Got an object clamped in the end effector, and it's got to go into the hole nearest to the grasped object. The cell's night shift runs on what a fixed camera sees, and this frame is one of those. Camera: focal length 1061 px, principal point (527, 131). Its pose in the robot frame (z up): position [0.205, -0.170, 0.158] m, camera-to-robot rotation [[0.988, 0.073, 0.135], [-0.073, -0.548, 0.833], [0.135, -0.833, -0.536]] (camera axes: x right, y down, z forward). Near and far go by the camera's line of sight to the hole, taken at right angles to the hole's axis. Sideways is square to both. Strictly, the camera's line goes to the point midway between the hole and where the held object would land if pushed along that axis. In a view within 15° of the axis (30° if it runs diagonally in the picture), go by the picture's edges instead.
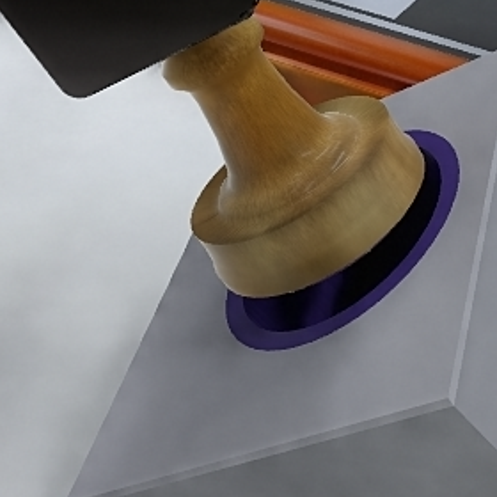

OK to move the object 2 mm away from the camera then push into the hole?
No. Tilt the object's rear end 7° left, pivoting on its leading end. Then make that move, and push it straight in.

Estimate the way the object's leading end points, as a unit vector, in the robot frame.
[0.53, -0.05, -0.84]

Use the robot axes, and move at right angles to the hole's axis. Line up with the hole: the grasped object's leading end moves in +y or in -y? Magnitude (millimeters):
+y, 2 mm

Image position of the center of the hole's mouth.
(340, 232)

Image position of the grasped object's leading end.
(326, 218)

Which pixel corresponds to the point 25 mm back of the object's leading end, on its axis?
(219, 66)

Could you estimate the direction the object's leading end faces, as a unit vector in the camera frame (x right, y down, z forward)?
[0.42, 0.77, 0.48]

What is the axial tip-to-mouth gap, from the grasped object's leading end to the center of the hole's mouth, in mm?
4 mm

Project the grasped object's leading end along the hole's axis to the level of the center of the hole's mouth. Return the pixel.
(344, 238)

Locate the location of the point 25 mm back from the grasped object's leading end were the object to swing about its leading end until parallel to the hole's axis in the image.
(199, 82)
